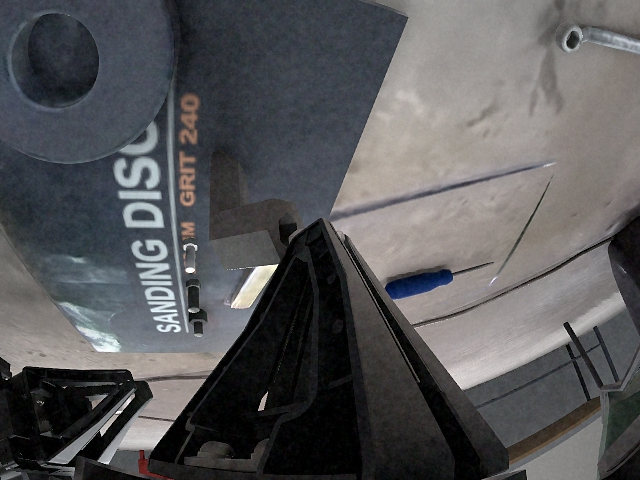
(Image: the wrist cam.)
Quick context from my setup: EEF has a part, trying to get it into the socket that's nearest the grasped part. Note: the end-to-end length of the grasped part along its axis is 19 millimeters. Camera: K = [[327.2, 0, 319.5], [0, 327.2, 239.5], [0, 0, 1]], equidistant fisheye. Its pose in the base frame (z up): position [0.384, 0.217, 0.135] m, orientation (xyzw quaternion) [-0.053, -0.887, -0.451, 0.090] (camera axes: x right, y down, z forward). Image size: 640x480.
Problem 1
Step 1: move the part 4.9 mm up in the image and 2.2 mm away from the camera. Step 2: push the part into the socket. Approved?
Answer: Not yet. Swing the part's tail end 14.8° away from the camera, pivoting on its leading end. Then make that move, and guide it straight in.

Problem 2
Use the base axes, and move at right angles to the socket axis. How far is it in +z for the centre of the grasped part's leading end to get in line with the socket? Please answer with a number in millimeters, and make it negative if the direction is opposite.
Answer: -5.0

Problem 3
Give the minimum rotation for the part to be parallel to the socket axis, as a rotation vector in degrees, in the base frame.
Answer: [0, -9, -12]

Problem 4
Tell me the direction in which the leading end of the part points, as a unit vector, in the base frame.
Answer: [0.66, 0.59, -0.46]

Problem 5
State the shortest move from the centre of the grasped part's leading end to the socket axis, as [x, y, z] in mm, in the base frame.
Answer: [-1.3, -1.5, -5.0]

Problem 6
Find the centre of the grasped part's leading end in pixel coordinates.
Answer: [297, 244]

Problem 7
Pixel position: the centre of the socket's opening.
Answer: [288, 231]

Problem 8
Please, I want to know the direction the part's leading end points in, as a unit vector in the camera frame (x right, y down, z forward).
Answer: [-0.74, 0.10, 0.67]

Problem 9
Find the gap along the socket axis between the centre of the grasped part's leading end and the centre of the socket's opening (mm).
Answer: 3.9

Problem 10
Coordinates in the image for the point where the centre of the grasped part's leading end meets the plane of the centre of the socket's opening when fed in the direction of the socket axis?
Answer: [287, 245]

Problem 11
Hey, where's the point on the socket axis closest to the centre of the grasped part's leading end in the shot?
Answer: [297, 229]
